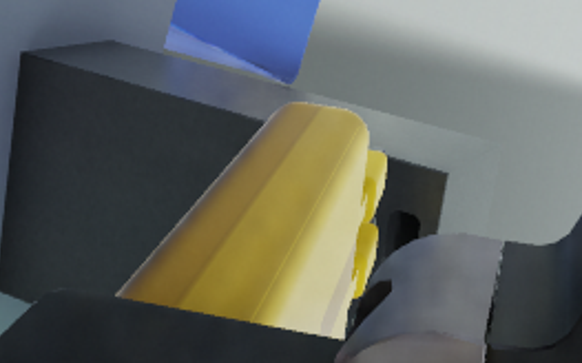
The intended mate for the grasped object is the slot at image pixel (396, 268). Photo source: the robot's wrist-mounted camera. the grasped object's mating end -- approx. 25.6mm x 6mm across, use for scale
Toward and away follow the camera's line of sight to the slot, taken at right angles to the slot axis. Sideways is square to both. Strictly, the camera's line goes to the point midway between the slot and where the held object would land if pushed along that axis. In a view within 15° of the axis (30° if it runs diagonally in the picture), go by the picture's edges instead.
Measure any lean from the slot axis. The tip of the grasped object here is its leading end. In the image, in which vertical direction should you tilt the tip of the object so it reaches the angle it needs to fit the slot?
Down
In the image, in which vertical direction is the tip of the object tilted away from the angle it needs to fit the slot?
Up
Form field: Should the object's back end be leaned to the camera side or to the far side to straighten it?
The back end should be leaned 10° to the far side.
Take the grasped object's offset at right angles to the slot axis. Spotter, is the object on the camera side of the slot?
Yes
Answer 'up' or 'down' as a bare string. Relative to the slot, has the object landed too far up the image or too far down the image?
up
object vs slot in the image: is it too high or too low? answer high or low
high
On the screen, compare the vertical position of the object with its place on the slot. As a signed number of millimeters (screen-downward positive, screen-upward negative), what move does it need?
+16 mm
